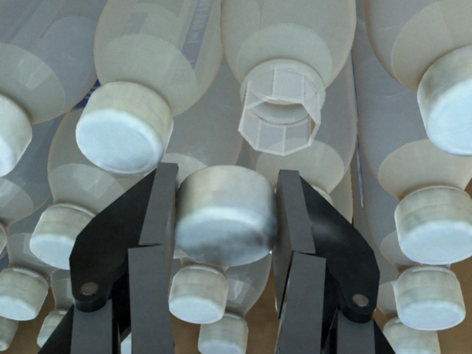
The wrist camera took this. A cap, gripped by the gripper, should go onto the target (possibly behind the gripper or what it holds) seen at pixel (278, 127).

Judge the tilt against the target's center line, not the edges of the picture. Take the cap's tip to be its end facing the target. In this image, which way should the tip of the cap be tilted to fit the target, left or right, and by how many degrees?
Right, 6 degrees
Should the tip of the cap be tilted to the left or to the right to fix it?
The tip should be tilted to the right.
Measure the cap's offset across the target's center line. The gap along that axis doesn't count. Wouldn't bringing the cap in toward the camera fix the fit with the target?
Yes
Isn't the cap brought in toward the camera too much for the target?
No
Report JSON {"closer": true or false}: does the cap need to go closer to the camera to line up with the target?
{"closer": true}
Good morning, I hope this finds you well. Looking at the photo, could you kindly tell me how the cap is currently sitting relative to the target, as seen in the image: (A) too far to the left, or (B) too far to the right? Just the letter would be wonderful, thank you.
A
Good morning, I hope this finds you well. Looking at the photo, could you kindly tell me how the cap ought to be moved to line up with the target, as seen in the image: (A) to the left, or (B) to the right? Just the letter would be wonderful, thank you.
B
